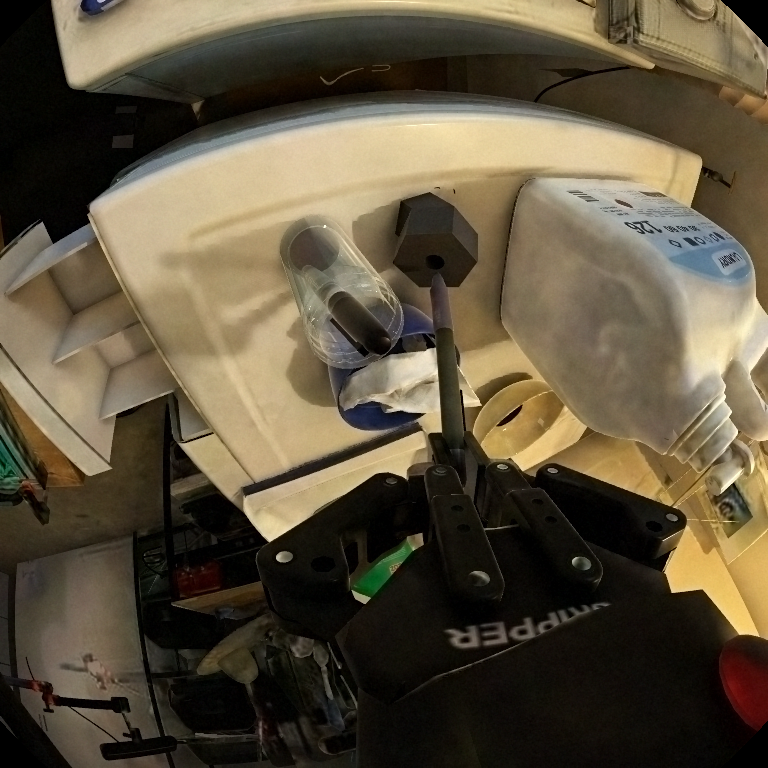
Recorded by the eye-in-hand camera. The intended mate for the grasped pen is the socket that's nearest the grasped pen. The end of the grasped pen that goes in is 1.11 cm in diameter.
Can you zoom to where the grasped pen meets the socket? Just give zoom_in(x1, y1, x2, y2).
zoom_in(370, 230, 470, 330)
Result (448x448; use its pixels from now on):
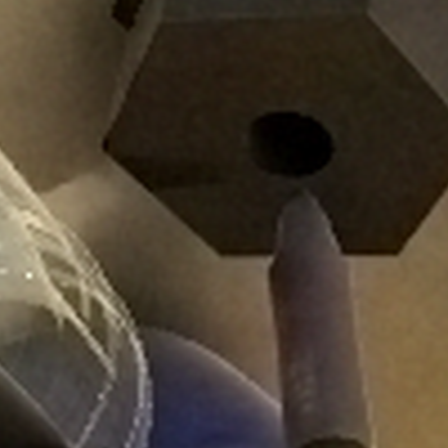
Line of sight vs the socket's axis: 43 deg

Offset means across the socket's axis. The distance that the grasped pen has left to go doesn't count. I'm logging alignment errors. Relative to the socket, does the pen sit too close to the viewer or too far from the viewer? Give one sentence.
It sits too far from the viewer.

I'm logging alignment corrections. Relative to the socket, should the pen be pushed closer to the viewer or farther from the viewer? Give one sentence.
It should be pushed closer to the viewer.
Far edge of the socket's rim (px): (284, 176)

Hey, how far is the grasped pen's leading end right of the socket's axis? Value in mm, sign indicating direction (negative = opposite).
2.3

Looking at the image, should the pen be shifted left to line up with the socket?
Yes
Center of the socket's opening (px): (288, 145)
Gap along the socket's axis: 5.9 mm
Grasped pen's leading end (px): (299, 193)

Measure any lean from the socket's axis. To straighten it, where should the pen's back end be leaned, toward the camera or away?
It should be leaned away from the camera.

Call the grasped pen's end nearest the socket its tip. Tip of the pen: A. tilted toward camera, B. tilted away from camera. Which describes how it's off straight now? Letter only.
B
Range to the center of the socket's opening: 22.6 cm
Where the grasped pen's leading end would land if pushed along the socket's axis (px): (302, 164)
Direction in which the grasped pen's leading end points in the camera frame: [0.01, -0.87, 0.49]
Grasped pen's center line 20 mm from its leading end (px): (312, 295)
